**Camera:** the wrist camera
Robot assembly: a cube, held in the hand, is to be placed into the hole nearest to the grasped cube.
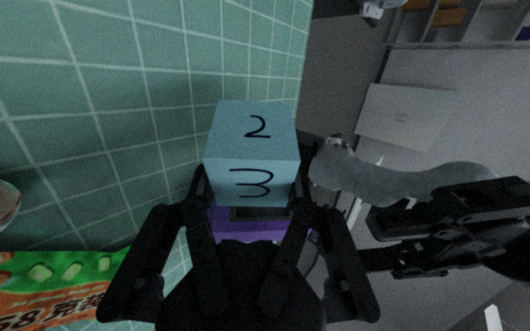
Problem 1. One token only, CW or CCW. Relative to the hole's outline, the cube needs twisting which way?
CCW
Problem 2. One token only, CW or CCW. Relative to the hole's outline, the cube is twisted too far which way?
CW
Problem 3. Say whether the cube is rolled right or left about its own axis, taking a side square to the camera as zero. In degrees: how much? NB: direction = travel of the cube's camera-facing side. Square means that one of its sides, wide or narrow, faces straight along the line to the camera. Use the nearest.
2° left
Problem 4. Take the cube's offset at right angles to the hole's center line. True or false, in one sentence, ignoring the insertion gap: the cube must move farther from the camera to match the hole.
True, it must move farther from the camera.
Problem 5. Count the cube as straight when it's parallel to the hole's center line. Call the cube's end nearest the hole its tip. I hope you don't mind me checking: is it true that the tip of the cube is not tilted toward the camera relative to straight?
Yes
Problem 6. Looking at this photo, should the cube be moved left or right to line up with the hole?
It should be moved right.
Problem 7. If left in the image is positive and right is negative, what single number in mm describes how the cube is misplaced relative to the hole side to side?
+10 mm
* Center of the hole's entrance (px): (261, 190)
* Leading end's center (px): (253, 176)
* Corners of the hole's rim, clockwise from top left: (237, 169), (283, 169), (290, 215), (234, 217)
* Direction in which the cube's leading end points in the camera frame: [-0.05, 0.62, 0.78]
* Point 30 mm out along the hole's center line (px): (261, 177)
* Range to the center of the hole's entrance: 23.8 cm
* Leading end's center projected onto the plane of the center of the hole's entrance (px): (254, 199)
